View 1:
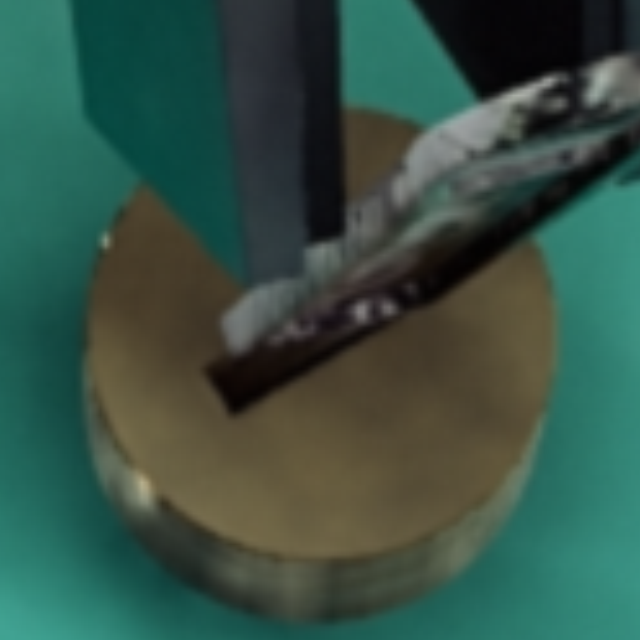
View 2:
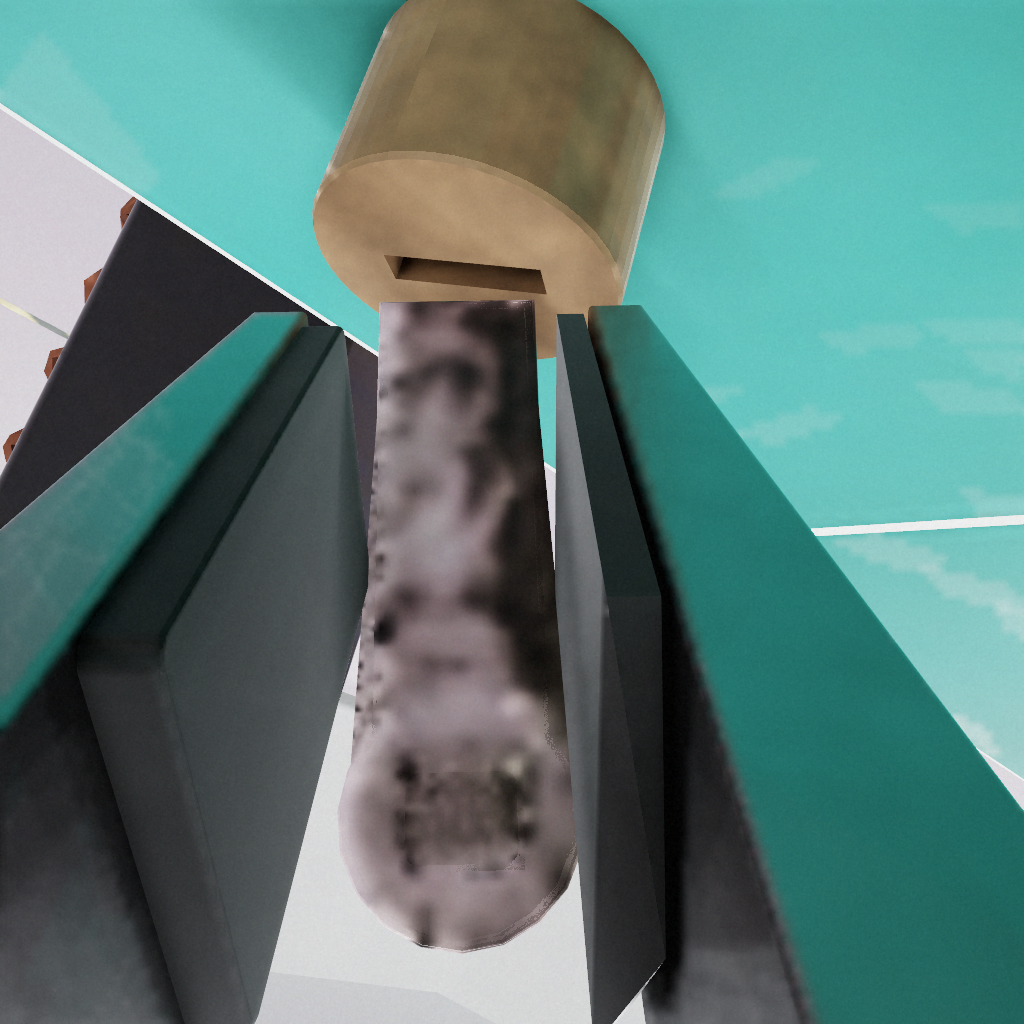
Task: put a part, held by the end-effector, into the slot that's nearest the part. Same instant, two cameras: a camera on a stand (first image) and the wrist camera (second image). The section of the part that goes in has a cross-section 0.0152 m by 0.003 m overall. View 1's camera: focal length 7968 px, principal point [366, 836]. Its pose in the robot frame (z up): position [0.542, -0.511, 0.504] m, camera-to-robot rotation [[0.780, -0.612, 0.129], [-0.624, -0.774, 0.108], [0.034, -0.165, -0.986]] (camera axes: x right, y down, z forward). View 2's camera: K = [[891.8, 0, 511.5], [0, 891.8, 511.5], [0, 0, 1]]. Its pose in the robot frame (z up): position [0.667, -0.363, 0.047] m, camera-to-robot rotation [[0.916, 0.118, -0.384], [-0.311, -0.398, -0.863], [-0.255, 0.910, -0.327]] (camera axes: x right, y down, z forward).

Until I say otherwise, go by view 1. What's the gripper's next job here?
Swing the part's rear end 16.5° left, pivoting on its leading end. Twist it 12.8° counterclockwise, as seen from its rear end. Then slide it straight in.
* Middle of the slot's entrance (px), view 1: [321, 330]
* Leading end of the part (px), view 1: [328, 311]
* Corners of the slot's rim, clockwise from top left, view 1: [201, 368], [411, 244], [441, 293], [232, 417]
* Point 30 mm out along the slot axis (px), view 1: [335, 219]
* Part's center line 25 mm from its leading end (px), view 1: [454, 213]
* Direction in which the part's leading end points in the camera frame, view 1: [-0.32, 0.18, 0.93]
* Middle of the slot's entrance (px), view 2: [464, 274]
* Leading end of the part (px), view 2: [457, 306]
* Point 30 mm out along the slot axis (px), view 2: [369, 561]
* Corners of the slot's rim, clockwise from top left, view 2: [383, 254], [540, 269], [546, 294], [395, 278]
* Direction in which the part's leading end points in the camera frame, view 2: [-0.02, -0.96, 0.27]
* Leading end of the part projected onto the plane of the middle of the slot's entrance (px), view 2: [468, 273]
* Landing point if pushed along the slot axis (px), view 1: [326, 324]
